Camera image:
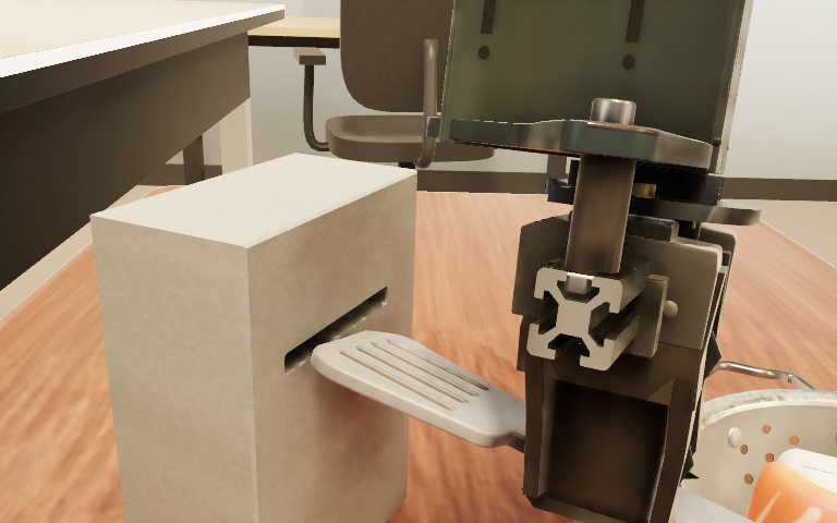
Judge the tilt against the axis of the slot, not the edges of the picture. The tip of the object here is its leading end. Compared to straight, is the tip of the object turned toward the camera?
Yes

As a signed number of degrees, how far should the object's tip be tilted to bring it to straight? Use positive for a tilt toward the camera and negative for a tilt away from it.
-3.9°

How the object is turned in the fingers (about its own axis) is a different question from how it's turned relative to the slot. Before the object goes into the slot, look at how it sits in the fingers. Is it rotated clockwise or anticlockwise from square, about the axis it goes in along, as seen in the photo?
It's rotated clockwise from square.

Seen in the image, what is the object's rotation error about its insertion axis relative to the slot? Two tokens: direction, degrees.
clockwise 16.7

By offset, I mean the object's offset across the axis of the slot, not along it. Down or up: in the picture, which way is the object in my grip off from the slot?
down

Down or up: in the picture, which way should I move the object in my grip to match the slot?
up

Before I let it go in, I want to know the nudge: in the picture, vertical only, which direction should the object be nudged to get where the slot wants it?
Up

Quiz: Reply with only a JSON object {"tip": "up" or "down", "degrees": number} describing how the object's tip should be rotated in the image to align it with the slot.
{"tip": "down", "degrees": 12.1}

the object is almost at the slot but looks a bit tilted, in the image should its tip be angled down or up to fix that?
its tip should be angled down.
